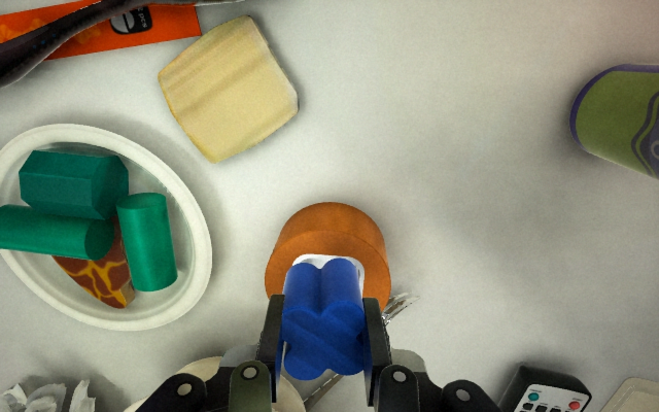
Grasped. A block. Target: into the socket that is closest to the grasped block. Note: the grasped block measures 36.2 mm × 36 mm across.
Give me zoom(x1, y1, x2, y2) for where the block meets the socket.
zoom(250, 110, 480, 340)
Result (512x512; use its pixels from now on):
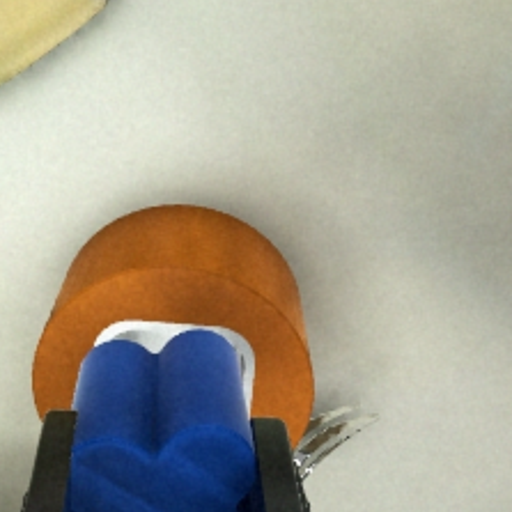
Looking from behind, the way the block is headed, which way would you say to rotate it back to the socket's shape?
Clockwise.
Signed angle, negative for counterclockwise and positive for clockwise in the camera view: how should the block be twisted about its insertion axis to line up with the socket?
11°
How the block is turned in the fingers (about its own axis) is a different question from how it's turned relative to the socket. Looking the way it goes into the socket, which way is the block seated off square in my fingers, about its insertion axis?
Counterclockwise
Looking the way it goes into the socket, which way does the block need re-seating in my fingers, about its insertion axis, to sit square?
Clockwise
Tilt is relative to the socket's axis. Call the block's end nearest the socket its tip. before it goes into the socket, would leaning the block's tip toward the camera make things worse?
no
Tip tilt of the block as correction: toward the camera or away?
As correction, the tip should be tilted 6° toward the camera.
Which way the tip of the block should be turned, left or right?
It should be turned to the right.
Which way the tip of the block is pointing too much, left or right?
It points too much to the left.
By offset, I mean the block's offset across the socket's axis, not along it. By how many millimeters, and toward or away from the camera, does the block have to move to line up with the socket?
16 mm away from the camera.
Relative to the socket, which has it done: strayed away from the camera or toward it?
toward
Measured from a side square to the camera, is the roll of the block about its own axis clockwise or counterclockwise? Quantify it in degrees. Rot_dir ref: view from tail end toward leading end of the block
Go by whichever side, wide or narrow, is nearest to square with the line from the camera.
9 degrees counterclockwise
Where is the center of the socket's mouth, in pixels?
(171, 393)
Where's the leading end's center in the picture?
(164, 404)
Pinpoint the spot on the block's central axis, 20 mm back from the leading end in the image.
(163, 456)
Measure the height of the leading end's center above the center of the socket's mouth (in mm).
27
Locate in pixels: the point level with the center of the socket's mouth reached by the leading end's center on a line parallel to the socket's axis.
(172, 341)
